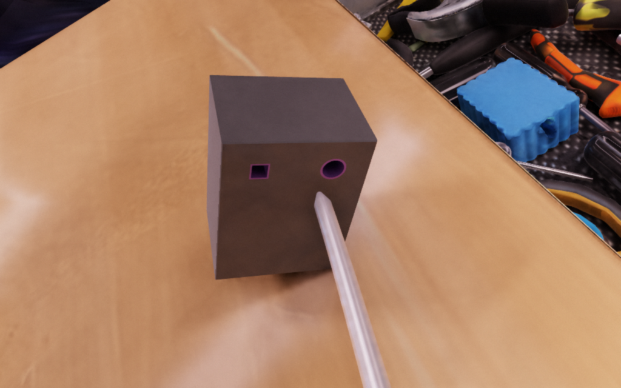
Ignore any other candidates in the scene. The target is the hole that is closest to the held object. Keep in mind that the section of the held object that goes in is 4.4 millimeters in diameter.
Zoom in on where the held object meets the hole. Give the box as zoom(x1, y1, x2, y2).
zoom(210, 140, 370, 300)
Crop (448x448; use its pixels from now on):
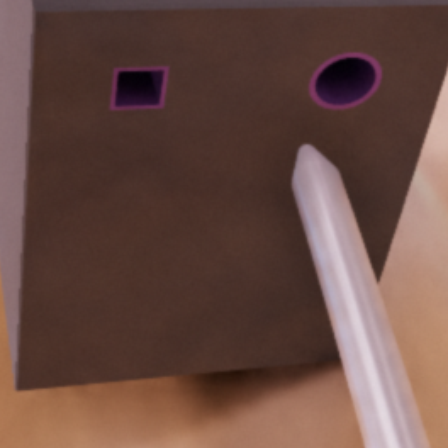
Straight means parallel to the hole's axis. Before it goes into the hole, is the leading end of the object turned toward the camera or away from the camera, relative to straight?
away
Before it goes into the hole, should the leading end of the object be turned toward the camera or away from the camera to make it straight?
toward
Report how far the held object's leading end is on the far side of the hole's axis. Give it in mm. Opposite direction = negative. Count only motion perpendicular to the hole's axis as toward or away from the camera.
-4.2
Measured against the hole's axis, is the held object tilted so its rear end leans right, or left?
Left
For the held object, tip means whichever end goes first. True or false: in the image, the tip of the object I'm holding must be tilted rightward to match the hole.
False
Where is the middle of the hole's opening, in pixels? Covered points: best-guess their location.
(345, 81)
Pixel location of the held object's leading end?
(306, 151)
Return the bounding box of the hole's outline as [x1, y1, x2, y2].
[315, 57, 375, 104]
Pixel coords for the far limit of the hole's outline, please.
(353, 102)
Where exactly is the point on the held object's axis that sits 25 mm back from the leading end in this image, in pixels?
(366, 346)
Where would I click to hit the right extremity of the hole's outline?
(375, 69)
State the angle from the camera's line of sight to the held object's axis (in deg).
39°
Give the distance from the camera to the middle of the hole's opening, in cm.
13.1 cm
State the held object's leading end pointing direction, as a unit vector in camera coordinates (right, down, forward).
[-0.17, -0.60, 0.78]
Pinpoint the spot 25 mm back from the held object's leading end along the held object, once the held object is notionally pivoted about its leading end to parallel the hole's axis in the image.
(387, 370)
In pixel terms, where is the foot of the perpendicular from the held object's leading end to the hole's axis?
(376, 156)
